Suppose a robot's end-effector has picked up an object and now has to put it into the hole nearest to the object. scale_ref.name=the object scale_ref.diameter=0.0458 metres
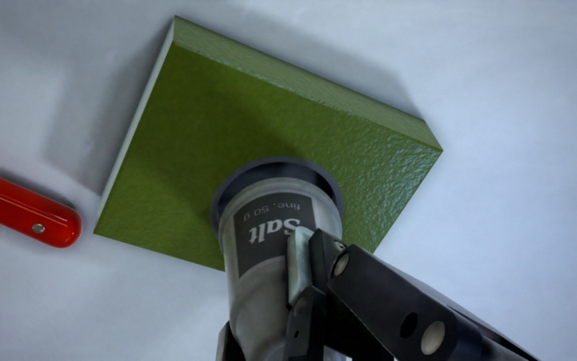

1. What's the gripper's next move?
Tilt the object's back end 4° further from the camera, pivoting on its leading end. Shift the object 1 mm further from the camera. Then push it straight in.
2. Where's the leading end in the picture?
(280,229)
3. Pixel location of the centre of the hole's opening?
(277,213)
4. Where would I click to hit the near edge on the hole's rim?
(268,162)
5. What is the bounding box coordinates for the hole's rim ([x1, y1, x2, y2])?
[216, 162, 336, 260]
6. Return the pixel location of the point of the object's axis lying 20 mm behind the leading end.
(284,260)
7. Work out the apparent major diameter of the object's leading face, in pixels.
122 px
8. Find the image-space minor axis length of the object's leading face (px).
102 px
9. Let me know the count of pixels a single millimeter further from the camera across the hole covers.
2.1
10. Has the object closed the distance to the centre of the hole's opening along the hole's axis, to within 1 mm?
no
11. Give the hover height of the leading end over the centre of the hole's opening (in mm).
11 mm
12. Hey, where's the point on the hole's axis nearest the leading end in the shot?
(280,231)
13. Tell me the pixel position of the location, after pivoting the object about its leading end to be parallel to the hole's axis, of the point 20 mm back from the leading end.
(286,263)
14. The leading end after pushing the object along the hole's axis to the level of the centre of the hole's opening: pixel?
(276,211)
